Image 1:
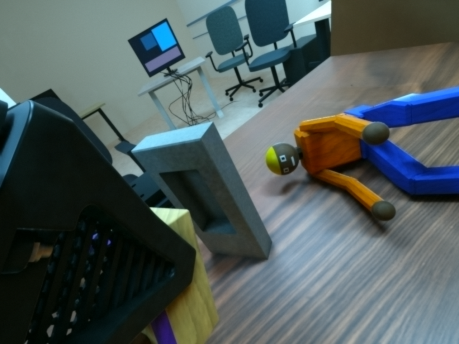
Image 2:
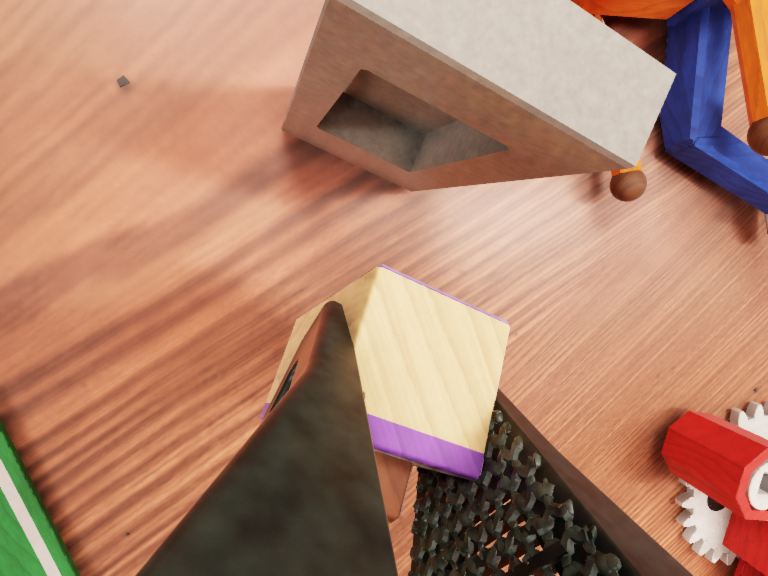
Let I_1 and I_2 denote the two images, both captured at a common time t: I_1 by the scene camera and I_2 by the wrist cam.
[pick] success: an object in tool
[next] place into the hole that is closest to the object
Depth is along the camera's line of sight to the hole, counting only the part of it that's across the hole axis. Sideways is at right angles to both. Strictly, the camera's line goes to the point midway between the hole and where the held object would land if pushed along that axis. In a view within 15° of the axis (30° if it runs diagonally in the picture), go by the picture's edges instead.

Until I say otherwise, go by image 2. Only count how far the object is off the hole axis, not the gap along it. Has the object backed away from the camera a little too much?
No

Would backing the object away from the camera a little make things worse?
No

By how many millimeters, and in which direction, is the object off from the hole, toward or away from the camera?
1.4 mm toward the camera

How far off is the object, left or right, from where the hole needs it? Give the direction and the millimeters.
15.6 mm right

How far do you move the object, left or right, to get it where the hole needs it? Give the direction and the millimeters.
15.6 mm left

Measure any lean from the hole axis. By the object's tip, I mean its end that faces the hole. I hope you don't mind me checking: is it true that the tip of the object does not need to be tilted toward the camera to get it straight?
No

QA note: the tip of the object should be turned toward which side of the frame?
Right
